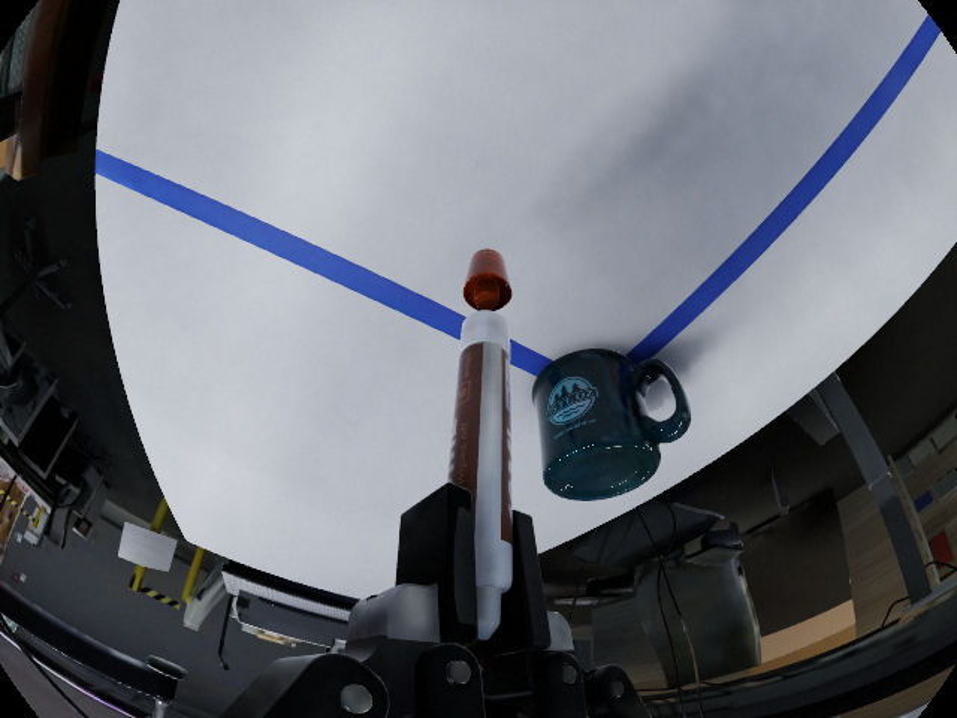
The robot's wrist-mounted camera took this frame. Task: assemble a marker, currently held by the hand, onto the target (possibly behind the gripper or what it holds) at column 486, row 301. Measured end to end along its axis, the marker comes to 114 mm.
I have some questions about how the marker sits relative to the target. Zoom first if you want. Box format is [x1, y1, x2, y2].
[420, 260, 570, 410]
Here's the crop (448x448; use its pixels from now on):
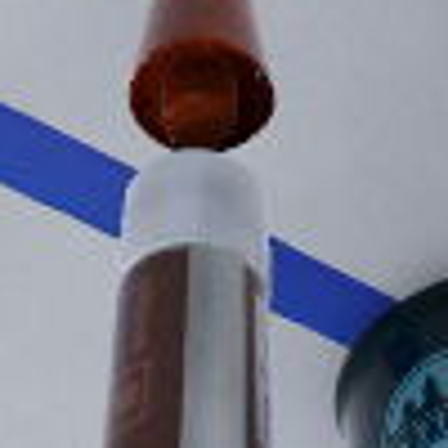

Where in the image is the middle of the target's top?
(199, 123)

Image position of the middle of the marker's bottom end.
(196, 204)

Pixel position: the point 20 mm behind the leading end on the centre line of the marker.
(191, 320)

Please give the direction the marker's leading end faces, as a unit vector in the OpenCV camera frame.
[0.04, -0.70, 0.71]

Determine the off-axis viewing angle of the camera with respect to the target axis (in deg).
35°

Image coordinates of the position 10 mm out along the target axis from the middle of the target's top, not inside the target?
(198, 173)

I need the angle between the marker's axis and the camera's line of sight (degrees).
40°

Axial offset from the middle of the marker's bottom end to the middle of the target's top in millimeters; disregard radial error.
6 mm

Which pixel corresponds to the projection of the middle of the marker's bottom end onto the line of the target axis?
(198, 152)

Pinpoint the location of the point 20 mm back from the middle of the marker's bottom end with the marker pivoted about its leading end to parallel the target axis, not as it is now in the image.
(194, 318)

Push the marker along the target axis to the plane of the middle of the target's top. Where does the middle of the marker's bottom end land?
(197, 175)

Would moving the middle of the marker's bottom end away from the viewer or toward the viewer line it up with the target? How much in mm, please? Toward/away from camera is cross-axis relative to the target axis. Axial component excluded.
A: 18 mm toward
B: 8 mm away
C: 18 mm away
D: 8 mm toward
D

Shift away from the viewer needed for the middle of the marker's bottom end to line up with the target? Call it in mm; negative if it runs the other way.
-8
